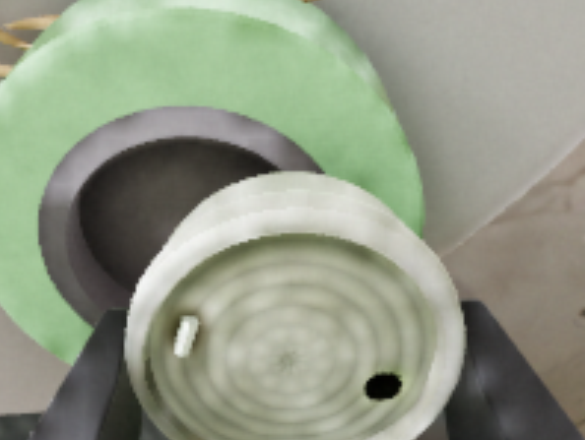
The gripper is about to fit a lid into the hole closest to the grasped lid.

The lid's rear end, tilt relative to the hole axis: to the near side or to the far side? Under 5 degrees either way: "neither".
near side
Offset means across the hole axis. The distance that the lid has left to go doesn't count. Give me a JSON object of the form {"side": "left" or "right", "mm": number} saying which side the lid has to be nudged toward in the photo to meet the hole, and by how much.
{"side": "left", "mm": 18}
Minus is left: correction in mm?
-18 mm
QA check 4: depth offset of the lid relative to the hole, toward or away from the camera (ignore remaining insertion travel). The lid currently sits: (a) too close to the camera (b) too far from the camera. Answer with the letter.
a
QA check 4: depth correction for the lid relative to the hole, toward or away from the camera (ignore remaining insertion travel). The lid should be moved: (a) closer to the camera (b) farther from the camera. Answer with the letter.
b
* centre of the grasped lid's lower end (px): (287, 300)
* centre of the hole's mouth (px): (193, 257)
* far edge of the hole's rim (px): (197, 347)
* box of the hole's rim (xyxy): [65, 136, 320, 347]
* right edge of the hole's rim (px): (320, 260)
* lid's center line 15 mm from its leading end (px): (290, 349)
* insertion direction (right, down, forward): [0.02, -0.69, 0.72]
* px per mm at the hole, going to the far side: 4.0
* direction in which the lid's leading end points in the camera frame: [0.04, -0.57, 0.82]
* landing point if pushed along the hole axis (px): (282, 242)
